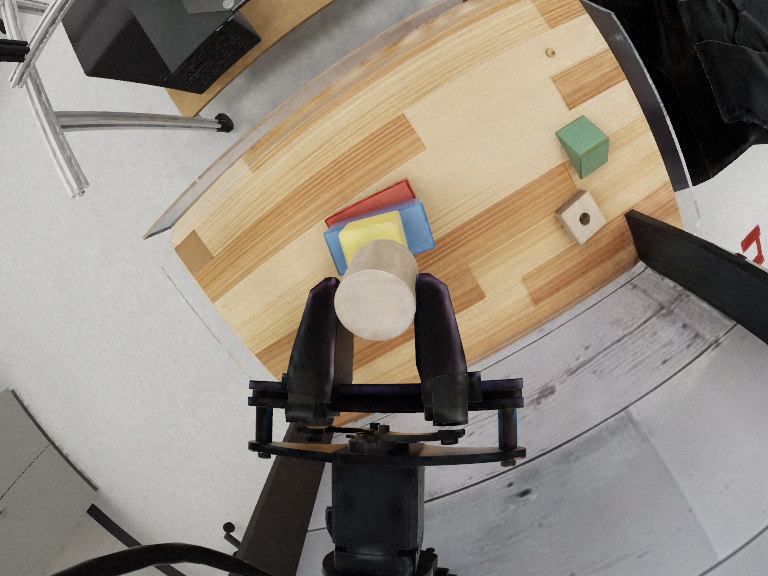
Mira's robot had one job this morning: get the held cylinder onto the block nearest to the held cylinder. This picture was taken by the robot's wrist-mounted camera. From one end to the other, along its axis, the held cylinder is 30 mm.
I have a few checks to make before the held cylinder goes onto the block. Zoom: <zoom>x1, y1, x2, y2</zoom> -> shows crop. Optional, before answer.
<zoom>300, 170, 500, 370</zoom>
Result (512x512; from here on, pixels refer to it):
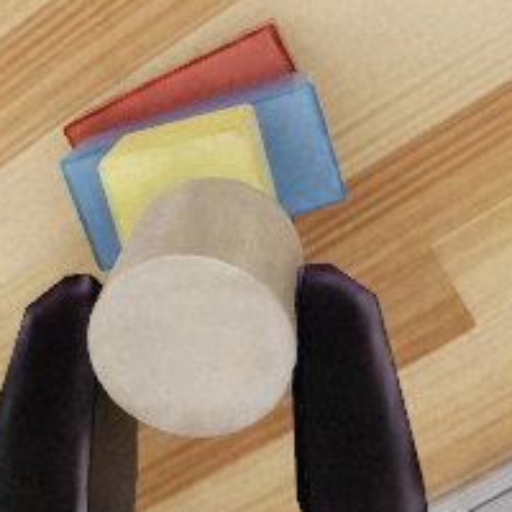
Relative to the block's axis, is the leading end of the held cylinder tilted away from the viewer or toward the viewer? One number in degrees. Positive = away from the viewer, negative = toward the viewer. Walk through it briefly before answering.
Leading end at (215, 258)
20 mm back along its center line: (199, 317)
If it were straight, that would be at (205, 302)
The difference has a component of 15.5 px away from the viewer
At about 6.55 px/mm, that's 15.5 / 6.55 = 2.4 mm
Its tail end leans asin(2.4 / 20) = 7° that way, so its leading end points toward the viewer
So: -7
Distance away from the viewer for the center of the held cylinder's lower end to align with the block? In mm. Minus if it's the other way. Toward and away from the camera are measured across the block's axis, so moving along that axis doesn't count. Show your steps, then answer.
Leading end at (215, 258), block at (189, 215)
Gap along the axis ≈ 28.4 mm
Pushed straight on, it lands at (226, 211)
Its miss has a component of 14.8 px toward the viewer
Scale that way ≈ 5.01 px/mm
Offset = 14.8 / 5.01 = 3.0 mm
So: 3.0
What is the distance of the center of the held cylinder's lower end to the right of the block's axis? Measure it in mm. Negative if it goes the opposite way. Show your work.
Leading end at (215, 258), block at (189, 215)
Gap along the axis ≈ 28.4 mm
Pushed straight on, it lands at (226, 211)
Its miss has a component of 34.2 px to the right
Scale that way ≈ 5.22 px/mm
Offset = 34.2 / 5.22 = 6.6 mm
So: 6.6
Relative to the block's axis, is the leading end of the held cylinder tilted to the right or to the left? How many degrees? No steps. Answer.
0 deg
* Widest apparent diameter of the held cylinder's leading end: 174 px
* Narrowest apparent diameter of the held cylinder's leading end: 156 px
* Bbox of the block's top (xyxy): [94, 125, 283, 300]
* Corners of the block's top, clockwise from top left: (94, 164), (247, 125), (283, 266), (136, 300)
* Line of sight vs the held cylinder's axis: 26 deg
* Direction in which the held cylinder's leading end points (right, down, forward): [0.12, -0.46, 0.88]
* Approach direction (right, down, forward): [0.07, -0.36, 0.93]
